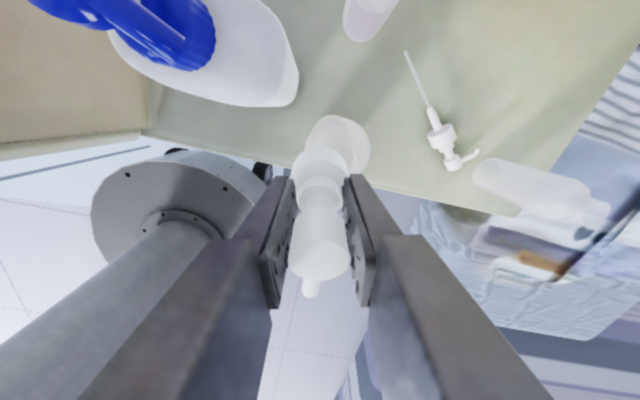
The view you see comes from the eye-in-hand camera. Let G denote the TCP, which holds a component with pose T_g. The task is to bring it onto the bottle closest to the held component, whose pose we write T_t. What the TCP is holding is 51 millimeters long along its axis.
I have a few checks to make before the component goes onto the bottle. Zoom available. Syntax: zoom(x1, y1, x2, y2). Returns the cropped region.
zoom(240, 120, 420, 300)
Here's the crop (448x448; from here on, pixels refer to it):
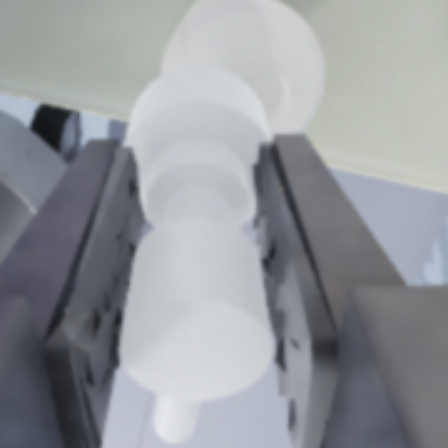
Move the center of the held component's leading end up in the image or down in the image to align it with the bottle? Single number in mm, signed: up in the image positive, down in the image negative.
-0.9
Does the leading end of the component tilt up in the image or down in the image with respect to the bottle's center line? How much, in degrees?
up, 12°
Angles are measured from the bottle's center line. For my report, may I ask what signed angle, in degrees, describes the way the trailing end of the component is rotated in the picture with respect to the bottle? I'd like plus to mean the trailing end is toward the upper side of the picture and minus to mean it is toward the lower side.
-12°
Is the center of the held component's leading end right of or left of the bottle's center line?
left
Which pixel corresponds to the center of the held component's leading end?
[198, 130]
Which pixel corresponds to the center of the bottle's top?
[245, 91]
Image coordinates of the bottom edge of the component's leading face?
[198, 186]
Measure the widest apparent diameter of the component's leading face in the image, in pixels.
136 px
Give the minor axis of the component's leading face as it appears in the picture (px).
121 px
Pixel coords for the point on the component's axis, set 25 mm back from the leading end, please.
[196, 213]
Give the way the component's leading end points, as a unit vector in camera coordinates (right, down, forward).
[0.01, -0.59, 0.81]
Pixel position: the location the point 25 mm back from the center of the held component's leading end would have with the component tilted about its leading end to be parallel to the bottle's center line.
[195, 180]
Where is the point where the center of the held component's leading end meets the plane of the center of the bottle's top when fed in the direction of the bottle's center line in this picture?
[201, 88]
